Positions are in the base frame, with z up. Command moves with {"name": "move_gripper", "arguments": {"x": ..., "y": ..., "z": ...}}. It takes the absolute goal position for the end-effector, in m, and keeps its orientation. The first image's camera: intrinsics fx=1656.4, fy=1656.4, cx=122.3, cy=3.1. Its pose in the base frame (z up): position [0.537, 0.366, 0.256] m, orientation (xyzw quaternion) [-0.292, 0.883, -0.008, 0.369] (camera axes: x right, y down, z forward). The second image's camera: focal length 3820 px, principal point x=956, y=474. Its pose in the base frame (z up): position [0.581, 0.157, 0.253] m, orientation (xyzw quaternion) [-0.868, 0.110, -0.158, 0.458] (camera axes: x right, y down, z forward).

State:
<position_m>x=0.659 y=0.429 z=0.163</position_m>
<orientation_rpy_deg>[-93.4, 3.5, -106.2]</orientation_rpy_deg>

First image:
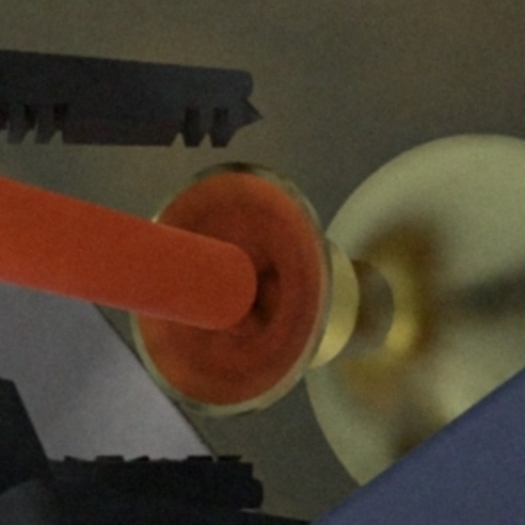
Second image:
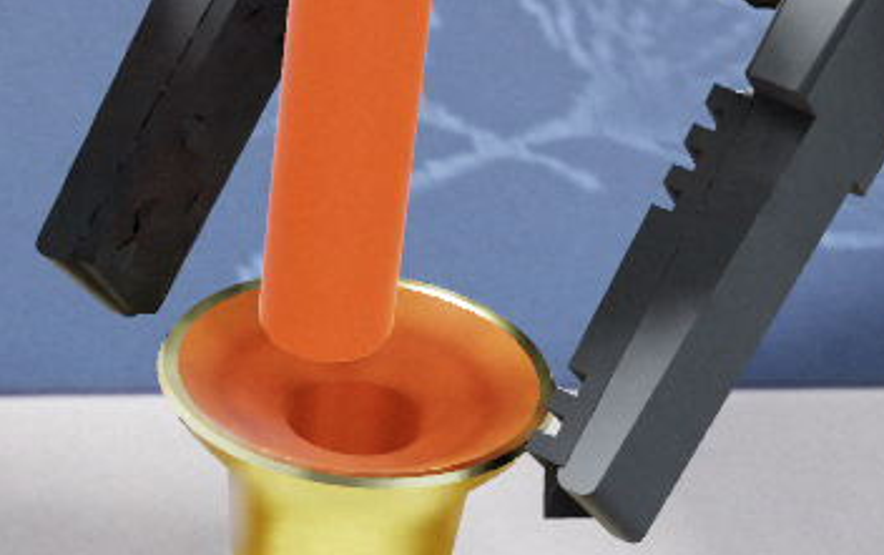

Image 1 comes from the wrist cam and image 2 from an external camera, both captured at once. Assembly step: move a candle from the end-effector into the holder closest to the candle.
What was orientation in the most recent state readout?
[-93.4, 3.5, -106.2]
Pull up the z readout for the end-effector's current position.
0.163
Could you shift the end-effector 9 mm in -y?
{"name": "move_gripper", "arguments": {"x": 0.659, "y": 0.420, "z": 0.163}}
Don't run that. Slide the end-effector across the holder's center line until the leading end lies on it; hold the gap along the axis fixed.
{"name": "move_gripper", "arguments": {"x": 0.663, "y": 0.431, "z": 0.163}}
